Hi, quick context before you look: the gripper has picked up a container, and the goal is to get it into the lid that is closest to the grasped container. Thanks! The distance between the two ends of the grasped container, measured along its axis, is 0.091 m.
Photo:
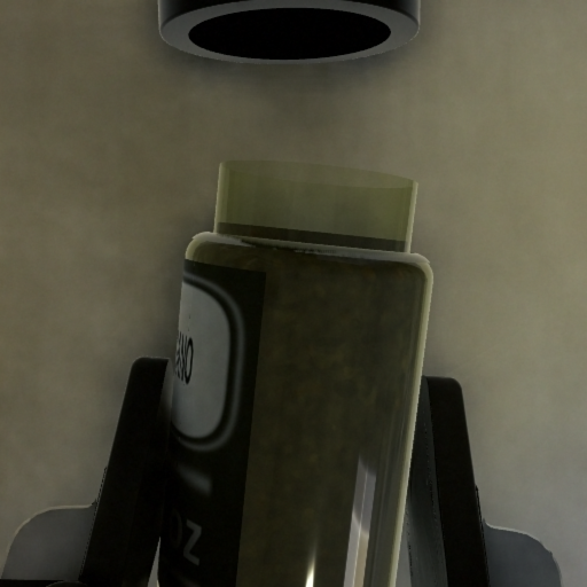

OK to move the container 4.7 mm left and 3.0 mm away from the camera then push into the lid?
No. Tilt the container's tail end 7 deg right and 3 deg away from the camera, pivoting on its leading end. Then make that move, and push it straight in.
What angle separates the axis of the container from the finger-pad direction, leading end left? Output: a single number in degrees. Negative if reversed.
-1
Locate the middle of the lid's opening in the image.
(289, 37)
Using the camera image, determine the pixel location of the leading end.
(318, 175)
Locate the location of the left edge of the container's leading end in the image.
(220, 165)
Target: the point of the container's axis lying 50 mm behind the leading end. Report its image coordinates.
(289, 450)
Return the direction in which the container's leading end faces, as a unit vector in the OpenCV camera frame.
[0.10, -0.99, -0.10]
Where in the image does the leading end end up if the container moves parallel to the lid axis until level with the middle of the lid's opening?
(317, 32)
